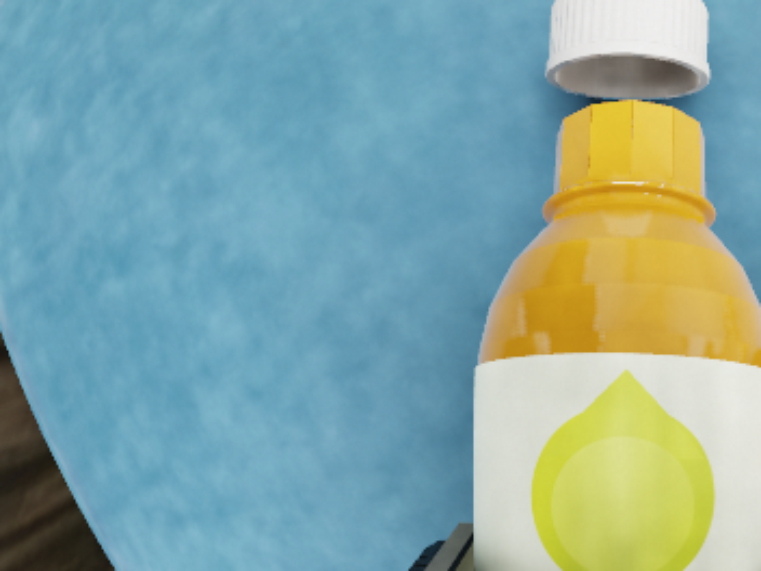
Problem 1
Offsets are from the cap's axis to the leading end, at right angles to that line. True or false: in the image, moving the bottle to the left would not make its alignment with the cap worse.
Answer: True

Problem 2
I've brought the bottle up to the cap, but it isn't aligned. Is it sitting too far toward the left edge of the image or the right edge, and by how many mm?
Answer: The right edge, 1 mm

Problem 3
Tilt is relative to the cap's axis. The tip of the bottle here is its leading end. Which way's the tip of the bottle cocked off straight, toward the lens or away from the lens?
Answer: Away

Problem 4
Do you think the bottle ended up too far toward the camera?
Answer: Yes
